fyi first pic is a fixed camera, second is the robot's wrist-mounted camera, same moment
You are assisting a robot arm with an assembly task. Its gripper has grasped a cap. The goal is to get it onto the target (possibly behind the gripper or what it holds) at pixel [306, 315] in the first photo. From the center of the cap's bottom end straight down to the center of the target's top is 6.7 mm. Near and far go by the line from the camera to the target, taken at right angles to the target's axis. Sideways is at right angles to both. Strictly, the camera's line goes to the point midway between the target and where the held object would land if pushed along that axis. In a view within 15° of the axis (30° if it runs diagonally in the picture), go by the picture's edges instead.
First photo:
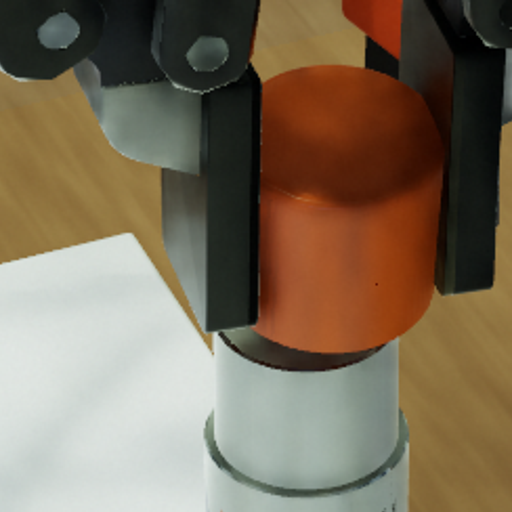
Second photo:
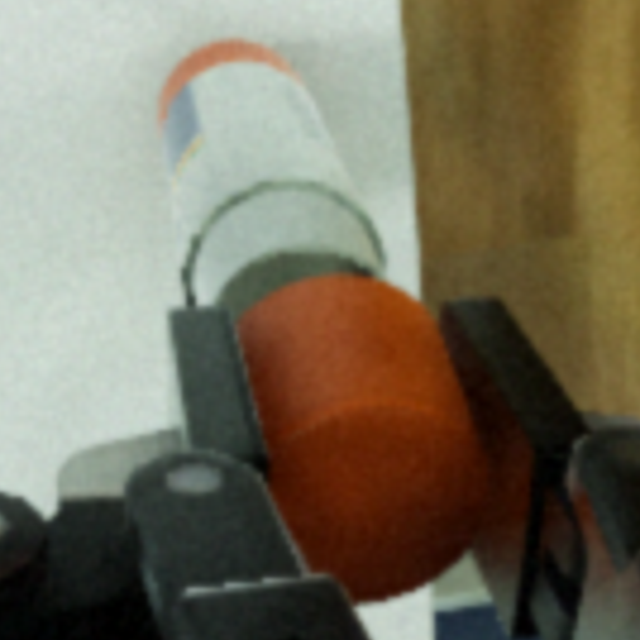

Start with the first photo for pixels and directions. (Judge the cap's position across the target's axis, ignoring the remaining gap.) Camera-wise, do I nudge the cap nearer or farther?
farther
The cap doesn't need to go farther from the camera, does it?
Yes, it does.
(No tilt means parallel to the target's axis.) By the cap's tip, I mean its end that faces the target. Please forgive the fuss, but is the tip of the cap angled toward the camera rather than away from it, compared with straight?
No
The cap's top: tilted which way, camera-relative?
Toward the camera.
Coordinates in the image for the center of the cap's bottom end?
(327, 278)
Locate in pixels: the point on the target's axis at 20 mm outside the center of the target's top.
(305, 188)
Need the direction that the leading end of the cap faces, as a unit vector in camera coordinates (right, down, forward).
[-0.07, 0.70, 0.71]
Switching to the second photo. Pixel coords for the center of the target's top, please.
(304, 338)
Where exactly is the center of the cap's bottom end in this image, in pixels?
(330, 376)
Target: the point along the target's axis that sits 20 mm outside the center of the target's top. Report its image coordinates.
(328, 416)
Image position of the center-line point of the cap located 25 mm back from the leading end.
(365, 512)
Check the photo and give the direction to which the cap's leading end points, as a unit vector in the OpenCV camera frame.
[0.01, -0.47, 0.88]
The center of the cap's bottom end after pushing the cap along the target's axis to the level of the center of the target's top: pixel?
(322, 351)
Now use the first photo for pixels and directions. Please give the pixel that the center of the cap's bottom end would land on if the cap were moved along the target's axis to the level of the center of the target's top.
(327, 320)
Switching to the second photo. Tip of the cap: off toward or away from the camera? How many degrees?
Toward, 7.6°
